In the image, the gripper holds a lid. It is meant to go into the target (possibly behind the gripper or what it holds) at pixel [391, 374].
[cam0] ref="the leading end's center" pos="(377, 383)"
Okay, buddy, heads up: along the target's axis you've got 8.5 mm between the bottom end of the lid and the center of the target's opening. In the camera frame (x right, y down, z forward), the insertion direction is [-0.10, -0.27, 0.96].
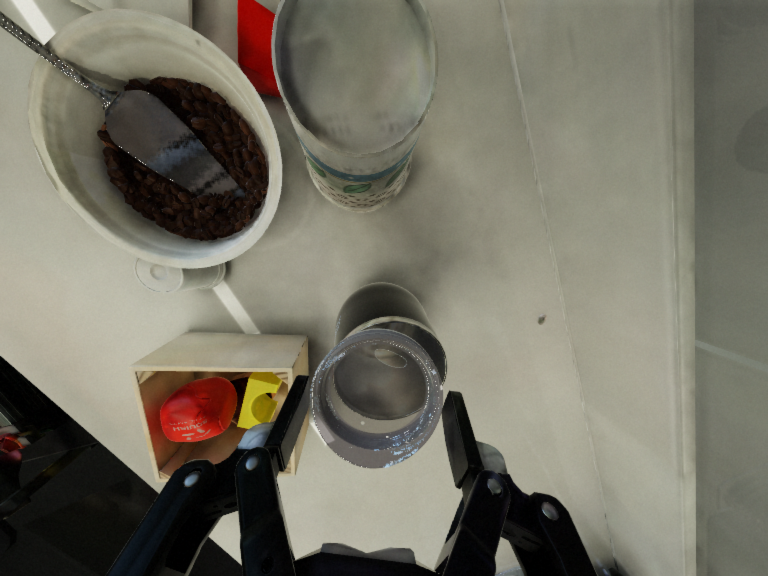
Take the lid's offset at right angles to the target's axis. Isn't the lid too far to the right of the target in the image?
No
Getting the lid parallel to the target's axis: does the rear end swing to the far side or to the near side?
Far side
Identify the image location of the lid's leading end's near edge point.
(370, 327)
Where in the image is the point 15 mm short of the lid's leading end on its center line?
(377, 397)
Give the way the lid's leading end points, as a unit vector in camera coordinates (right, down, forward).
[0.00, -0.13, 0.99]
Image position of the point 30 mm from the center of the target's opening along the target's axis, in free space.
(397, 408)
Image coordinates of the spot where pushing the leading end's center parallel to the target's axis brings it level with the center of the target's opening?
(376, 374)
